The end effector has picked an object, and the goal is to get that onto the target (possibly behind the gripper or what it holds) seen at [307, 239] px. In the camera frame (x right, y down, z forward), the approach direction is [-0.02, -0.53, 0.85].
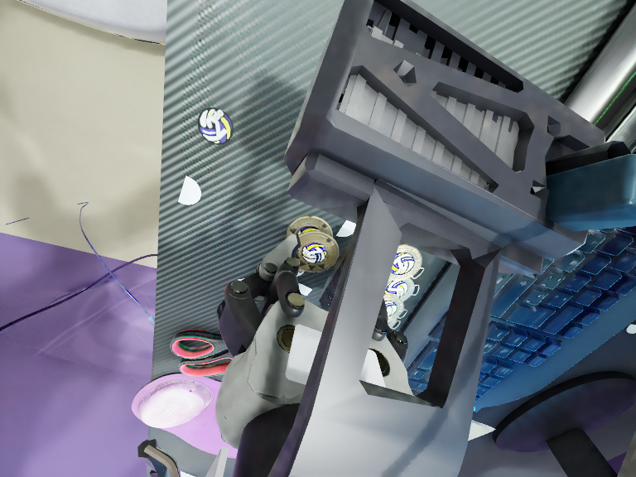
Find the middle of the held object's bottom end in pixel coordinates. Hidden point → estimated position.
(312, 253)
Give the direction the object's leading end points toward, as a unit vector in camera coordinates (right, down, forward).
[-0.02, -0.53, 0.85]
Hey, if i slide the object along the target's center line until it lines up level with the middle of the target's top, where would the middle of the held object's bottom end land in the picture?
(312, 244)
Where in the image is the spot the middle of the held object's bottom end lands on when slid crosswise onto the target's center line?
(307, 247)
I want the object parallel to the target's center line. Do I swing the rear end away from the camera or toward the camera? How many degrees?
away, 0.1°
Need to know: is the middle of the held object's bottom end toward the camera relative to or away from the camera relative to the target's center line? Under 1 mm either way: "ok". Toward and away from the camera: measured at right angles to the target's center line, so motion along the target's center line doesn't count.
away
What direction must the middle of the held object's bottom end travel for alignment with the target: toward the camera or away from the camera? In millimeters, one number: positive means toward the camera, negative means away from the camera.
5.3
